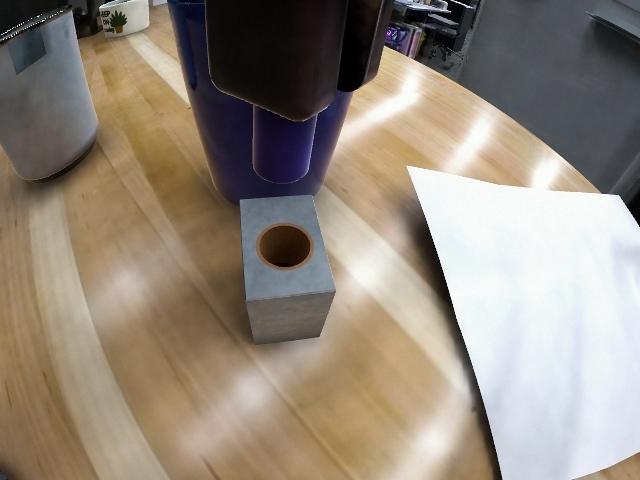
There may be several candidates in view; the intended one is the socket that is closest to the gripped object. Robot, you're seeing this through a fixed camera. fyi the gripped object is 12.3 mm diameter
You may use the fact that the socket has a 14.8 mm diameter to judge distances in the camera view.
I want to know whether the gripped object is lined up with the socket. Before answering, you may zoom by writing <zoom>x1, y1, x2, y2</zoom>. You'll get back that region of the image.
<zoom>200, 110, 410, 320</zoom>
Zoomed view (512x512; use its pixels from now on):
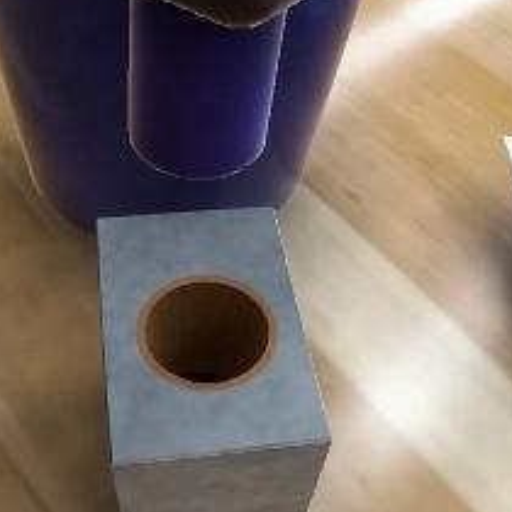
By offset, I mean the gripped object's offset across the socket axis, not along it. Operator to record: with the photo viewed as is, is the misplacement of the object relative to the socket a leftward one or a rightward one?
Leftward
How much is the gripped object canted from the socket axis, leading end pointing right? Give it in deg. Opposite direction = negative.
-1.5
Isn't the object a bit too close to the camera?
No
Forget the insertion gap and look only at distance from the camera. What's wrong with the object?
Too far from the camera.
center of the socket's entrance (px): (207, 329)
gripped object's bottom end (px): (197, 136)
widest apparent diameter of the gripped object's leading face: 135 px
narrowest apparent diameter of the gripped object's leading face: 85 px
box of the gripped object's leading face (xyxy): [129, 97, 264, 182]
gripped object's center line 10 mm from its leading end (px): (204, 44)
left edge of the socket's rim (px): (144, 327)
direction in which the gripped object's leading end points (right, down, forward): [-0.15, 0.60, 0.78]
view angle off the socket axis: 35.9°
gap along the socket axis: 28.7 mm
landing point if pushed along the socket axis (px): (191, 324)
